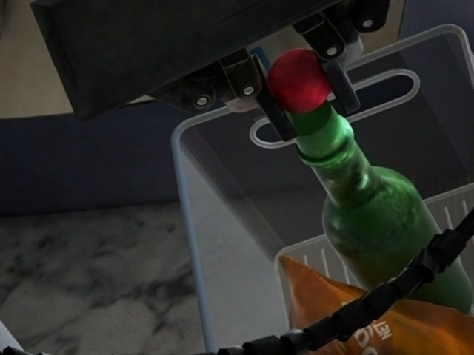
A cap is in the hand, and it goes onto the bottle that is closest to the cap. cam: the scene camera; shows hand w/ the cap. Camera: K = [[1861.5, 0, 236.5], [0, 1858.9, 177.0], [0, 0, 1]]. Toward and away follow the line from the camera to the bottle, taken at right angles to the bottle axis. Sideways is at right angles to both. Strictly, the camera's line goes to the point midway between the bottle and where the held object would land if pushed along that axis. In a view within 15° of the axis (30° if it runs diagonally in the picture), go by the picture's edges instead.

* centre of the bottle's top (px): (308, 115)
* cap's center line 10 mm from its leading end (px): (296, 76)
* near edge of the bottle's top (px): (318, 131)
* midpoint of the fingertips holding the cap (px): (317, 110)
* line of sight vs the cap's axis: 40°
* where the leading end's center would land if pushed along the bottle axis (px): (318, 111)

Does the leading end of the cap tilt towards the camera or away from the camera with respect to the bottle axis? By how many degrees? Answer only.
0°

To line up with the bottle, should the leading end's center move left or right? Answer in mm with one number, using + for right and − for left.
-5
